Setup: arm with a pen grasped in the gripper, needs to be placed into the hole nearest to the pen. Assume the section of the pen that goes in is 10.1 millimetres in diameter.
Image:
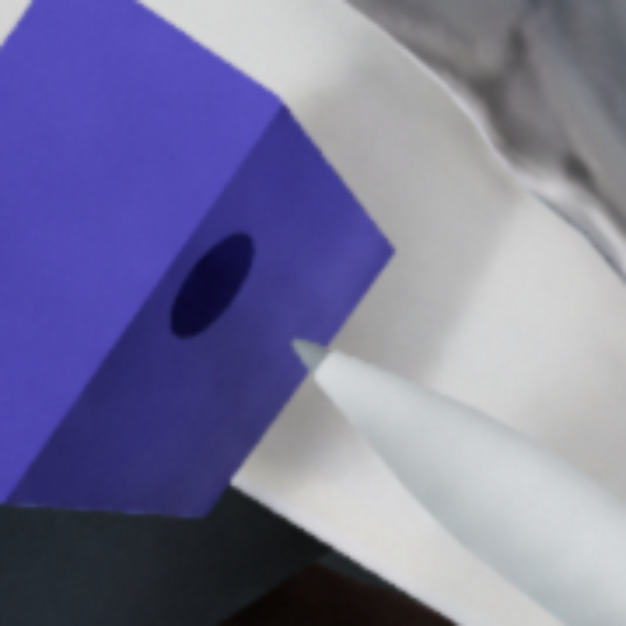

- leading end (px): (293, 341)
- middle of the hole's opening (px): (213, 286)
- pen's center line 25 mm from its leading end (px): (538, 523)
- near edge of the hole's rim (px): (191, 270)
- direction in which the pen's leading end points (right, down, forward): [-0.77, -0.59, 0.23]
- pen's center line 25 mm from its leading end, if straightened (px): (539, 522)
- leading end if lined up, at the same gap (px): (324, 369)
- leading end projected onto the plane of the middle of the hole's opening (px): (169, 249)
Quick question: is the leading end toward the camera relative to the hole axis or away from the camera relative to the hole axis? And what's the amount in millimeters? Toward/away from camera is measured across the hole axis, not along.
toward, 11.8 mm
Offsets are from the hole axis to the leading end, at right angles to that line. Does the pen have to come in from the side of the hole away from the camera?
No
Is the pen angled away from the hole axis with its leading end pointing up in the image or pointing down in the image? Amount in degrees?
0°
